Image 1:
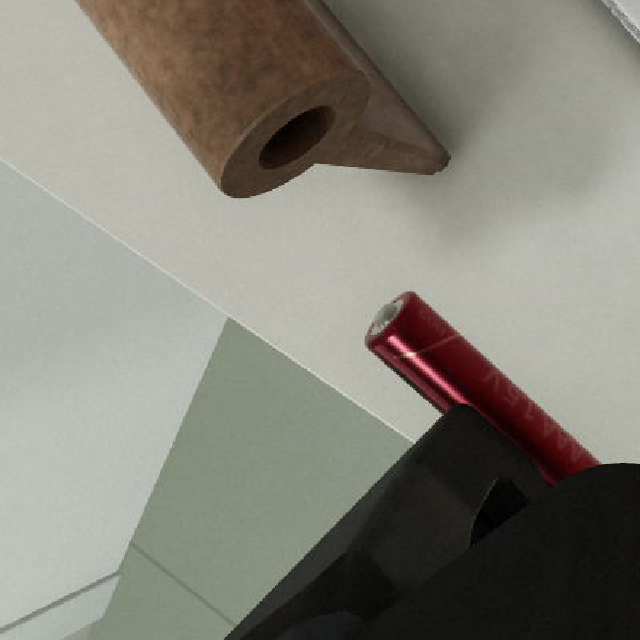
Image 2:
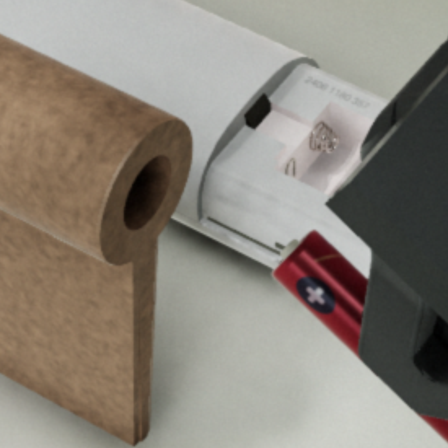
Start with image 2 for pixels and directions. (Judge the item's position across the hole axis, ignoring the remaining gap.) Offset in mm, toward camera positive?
8.2 mm
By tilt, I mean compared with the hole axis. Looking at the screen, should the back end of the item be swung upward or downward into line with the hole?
upward
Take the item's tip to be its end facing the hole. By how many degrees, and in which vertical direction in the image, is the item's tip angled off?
17.5° up
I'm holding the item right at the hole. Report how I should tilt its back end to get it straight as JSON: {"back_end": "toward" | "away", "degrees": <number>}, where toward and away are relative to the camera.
{"back_end": "toward", "degrees": 22.5}
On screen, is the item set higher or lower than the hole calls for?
higher
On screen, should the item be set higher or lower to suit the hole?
lower
